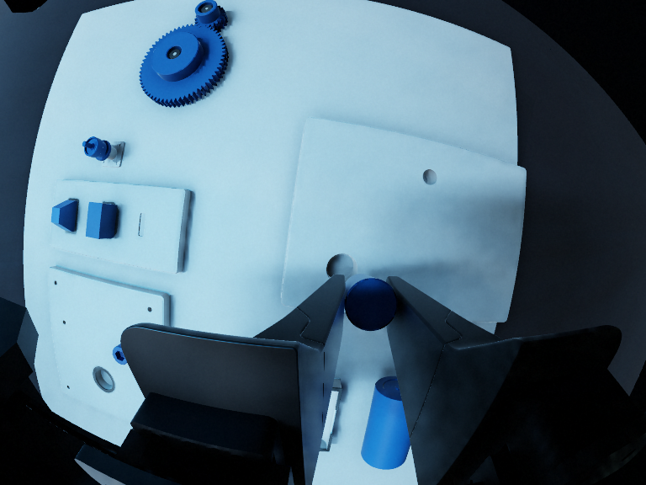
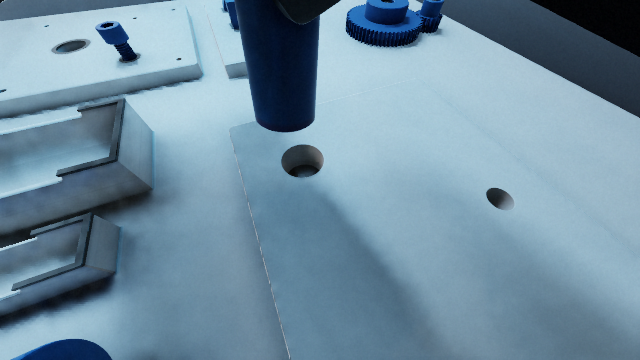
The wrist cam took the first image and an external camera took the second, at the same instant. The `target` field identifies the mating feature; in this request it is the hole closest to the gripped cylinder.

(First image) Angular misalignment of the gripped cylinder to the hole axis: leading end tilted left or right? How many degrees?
Right, 7°
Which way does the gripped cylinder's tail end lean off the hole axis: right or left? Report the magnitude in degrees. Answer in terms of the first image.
Left, 7°
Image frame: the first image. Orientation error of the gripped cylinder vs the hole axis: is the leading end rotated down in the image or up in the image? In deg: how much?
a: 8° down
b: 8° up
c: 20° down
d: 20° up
a
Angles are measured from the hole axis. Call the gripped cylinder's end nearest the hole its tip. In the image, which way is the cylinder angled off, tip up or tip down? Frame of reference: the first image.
Tip down
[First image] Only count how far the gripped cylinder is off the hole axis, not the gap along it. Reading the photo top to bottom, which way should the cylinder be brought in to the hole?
Toward the top
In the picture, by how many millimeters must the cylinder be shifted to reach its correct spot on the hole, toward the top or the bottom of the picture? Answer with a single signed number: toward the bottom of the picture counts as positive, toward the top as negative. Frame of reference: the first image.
-6.1 mm
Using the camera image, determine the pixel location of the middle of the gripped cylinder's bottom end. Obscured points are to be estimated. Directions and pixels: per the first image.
(360, 290)
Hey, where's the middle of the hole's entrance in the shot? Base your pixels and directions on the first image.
(342, 269)
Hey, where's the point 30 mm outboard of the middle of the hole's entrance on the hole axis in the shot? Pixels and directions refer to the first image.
(350, 279)
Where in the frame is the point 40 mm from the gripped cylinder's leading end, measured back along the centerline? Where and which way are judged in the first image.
(368, 301)
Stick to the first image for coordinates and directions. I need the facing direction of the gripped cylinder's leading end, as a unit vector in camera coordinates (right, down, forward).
[0.06, 0.08, 1.00]
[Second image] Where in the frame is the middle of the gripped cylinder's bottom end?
(285, 116)
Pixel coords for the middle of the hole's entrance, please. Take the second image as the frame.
(302, 159)
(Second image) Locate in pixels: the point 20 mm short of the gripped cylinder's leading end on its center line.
(280, 26)
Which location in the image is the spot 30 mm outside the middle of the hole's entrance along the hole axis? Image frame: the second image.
(296, 91)
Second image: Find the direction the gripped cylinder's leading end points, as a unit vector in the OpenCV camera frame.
[-0.06, 0.69, 0.72]
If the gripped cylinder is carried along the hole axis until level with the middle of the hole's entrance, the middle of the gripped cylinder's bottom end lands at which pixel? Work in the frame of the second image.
(294, 175)
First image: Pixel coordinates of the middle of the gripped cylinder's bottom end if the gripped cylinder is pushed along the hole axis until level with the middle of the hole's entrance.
(351, 280)
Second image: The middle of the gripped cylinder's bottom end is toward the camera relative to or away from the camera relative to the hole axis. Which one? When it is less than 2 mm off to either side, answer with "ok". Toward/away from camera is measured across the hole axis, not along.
Toward
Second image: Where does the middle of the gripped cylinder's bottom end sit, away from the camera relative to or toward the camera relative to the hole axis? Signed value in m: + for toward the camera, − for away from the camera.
0.0070
